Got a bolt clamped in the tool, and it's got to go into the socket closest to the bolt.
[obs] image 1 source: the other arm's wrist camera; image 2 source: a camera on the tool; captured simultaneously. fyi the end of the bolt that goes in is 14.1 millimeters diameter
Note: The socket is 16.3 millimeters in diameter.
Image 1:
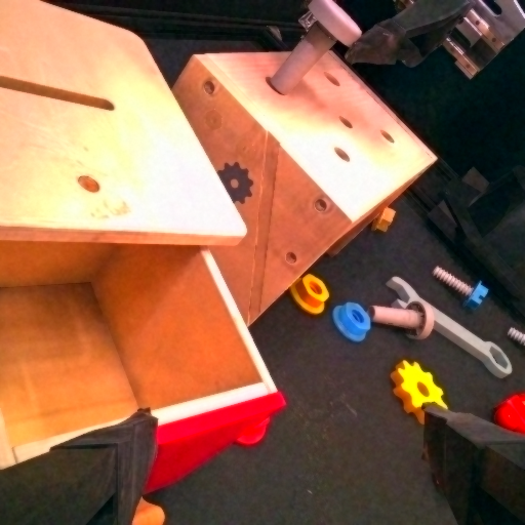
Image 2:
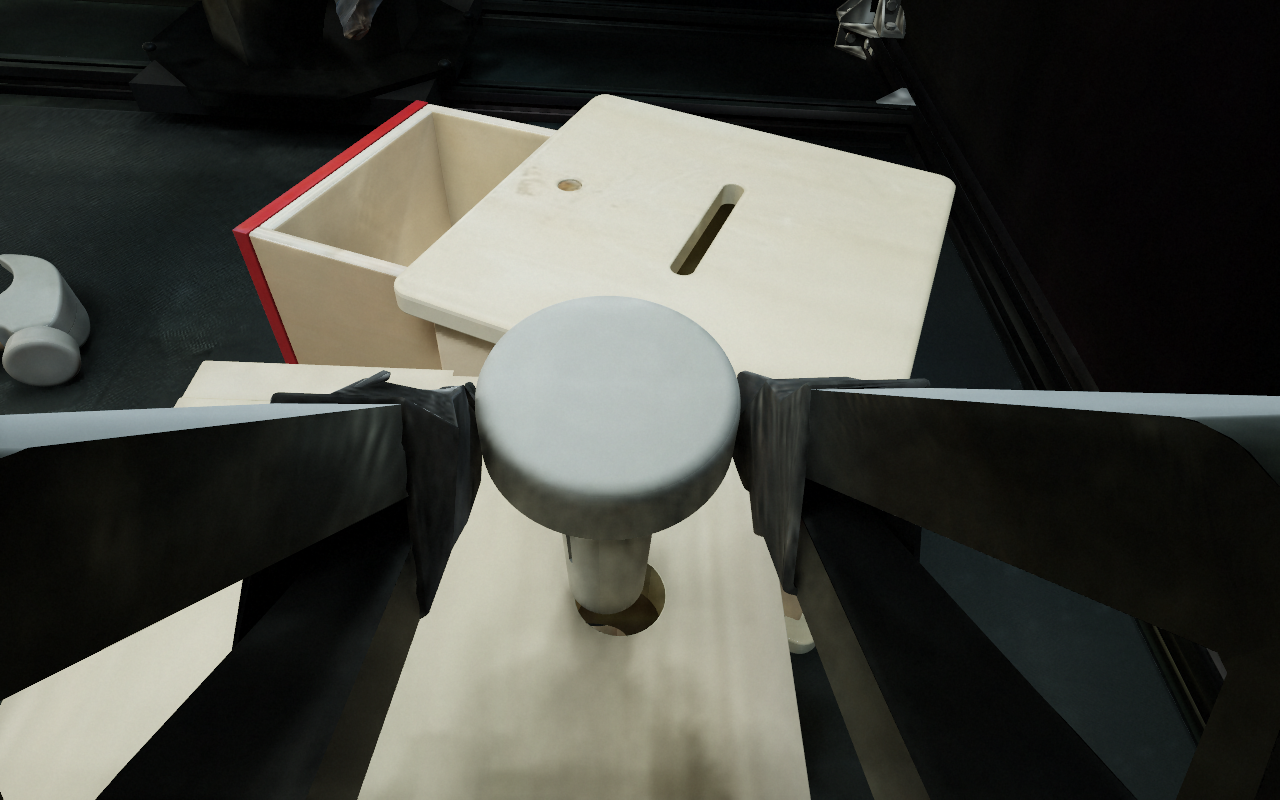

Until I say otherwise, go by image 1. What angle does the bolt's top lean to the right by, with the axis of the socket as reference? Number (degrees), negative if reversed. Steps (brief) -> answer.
Bottom at (278, 87)
50 mm back along its center line: (334, 21)
If it were straight, that would be at (330, 19)
The difference has a component of 3.9 px to the right
At about 1.79 px/mm, that's 3.9 / 1.79 = 2.2 mm
Its top leans asin(2.2 / 50) = 3° that way, so its bottom points to the left
Answer: 3
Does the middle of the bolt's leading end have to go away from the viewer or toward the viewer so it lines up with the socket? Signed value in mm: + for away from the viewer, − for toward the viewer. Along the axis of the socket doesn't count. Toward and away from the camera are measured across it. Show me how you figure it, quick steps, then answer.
Image 1: bottom at (278, 87), socket at (276, 86)
Image 2: bottom at (606, 579), socket at (620, 593)
Let g be the gap along the axis, d the offset away from image 1's camera, and s the offset to the right in image 1
s ≈ 1.7 mm
In image 1 it looks 0.1 mm out along the axis: 0.94 g + 0.33 d = 0.1
In image 2 it looks 2.4 mm out along the axis: 0.5 g - 0.81 d - 0.31 s = 2.4
Solving: g = 1.1 mm, d = -2.9 mm
Answer: 2.9
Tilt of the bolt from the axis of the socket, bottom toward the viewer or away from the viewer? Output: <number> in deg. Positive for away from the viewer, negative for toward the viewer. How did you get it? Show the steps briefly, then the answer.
If it were straight, the bolt would be seen about 70° from end-on
It's seen about 75° from end-on
Its top leans 75 - 70 = 5° away from the viewer, so its bottom points toward the viewer
Answer: -5
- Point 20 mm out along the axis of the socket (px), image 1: (295, 60)
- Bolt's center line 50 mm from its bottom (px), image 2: (608, 410)
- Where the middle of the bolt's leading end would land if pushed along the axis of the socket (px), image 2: (606, 582)
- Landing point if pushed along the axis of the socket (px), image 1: (277, 89)
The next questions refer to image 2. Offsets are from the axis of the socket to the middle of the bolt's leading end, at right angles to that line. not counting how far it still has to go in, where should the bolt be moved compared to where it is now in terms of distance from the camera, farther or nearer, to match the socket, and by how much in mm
nearer, 2.1 mm
